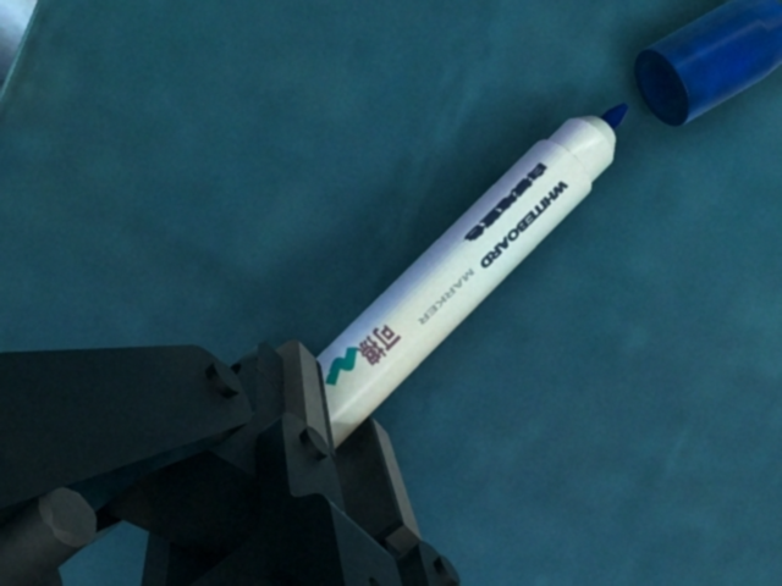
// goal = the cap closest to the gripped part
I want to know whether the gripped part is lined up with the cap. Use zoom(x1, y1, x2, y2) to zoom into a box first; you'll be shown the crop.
zoom(440, 30, 710, 300)
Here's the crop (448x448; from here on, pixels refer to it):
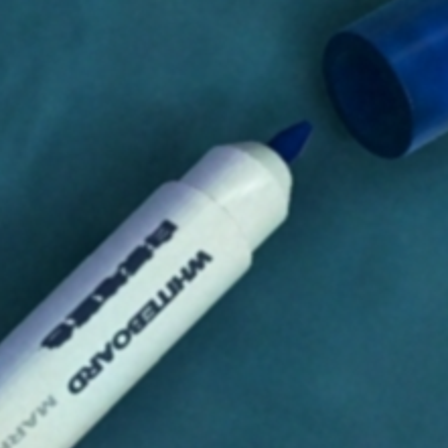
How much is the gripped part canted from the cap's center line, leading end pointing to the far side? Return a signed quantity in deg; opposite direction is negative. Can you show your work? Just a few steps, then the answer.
If it were straight, the gripped part would be seen about 65° from end-on
It's seen about 59° from end-on
Its tail end leans 65 - 59 = 6° to the near side, so its leading end points to the far side
Answer: +6
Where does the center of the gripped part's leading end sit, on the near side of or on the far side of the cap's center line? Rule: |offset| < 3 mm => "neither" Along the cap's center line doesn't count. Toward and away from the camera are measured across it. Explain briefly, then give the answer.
Leading end at [306, 125], cap at [364, 97]
Gap along the axis ≈ 11.4 mm
Pushed straight in, it lands at [379, 84]
Its miss has a component of 19.2 px to the near side
Scale that way ≈ 3.87 px/mm
Offset = 19.2 / 3.87 = 5.0 mm
Answer: Near side
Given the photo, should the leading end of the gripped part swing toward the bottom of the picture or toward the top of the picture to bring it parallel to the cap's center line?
Down
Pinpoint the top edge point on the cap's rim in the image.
[340, 52]
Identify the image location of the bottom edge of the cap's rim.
[388, 141]
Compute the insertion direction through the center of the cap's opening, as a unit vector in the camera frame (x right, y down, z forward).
[0.87, -0.50, 0.05]
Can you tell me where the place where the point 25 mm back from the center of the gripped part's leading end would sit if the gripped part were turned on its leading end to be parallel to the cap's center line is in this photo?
[144, 218]
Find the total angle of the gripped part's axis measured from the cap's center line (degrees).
16
